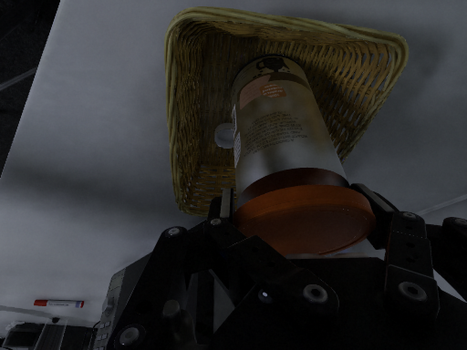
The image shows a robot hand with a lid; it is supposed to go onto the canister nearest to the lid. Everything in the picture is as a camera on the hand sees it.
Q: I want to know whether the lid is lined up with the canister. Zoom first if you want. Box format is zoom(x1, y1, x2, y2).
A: zoom(190, 40, 430, 280)
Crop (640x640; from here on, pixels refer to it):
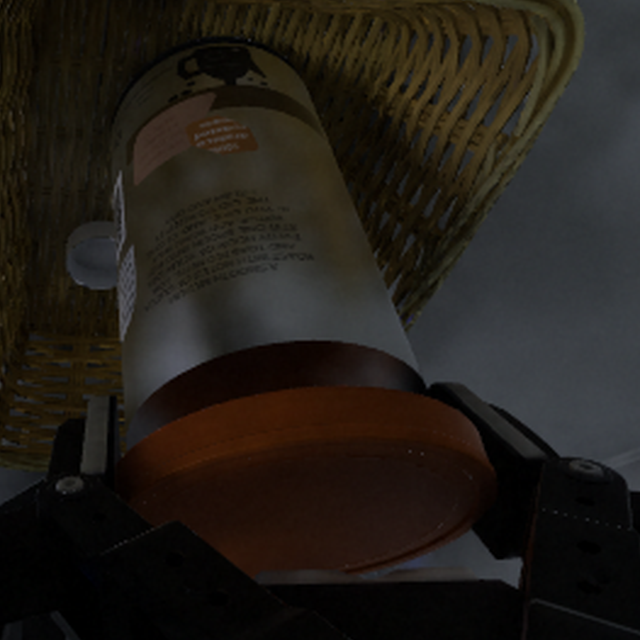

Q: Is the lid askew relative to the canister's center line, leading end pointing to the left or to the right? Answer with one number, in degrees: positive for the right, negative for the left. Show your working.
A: Leading end at [286, 484]
10 mm back along its center line: [295, 530]
If it were straight, that would be at [296, 529]
The difference has a component of 1.0 px to the left
At about 5.05 px/mm, that's 1.0 / 5.05 = 0.2 mm
Its rear end leans asin(0.2 / 10) = 1° that way, so its leading end points to the right
Answer: 1

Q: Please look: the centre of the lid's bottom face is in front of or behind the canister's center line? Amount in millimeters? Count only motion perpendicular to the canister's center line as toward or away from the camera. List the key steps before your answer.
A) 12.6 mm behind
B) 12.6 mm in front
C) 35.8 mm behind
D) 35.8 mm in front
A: Leading end at [286, 484], canister at [274, 436]
Gap along the axis ≈ 19.6 mm
Pushed straight on, it lands at [270, 408]
Its miss has a component of 28.3 px toward the viewer
Scale that way ≈ 2.25 px/mm
Offset = 28.3 / 2.25 = 12.6 mm
Answer: B

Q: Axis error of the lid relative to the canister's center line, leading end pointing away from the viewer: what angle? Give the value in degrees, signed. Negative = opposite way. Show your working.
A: If it were straight, the lid would be seen about 63° from end-on
It's seen about 66° from end-on
Its rear end leans 66 - 63 = 3° away from the viewer, so its leading end points toward the viewer
Answer: -3

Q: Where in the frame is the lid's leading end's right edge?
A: [479, 456]

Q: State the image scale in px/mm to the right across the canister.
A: 4.2

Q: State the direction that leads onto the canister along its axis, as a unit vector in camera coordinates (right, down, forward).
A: [-0.04, -0.78, 0.62]

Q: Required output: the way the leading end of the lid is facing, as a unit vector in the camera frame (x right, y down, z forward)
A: [-0.03, -0.81, 0.59]
